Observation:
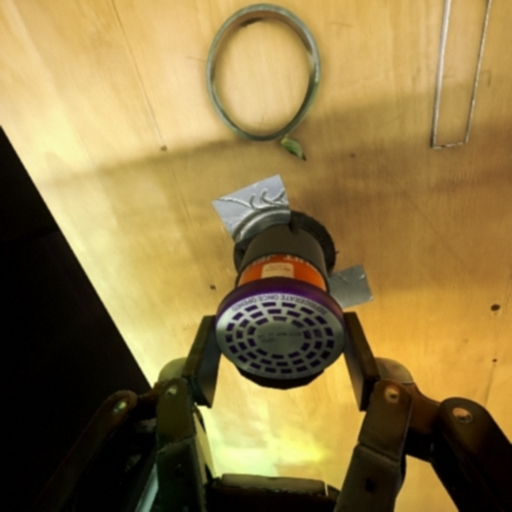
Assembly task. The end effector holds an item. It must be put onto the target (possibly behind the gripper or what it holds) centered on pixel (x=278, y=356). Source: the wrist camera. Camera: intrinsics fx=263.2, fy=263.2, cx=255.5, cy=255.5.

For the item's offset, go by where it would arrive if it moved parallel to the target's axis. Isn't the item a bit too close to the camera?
Yes

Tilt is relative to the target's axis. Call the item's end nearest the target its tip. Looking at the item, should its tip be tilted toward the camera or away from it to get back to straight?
away

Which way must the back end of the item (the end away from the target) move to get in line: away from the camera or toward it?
Toward it
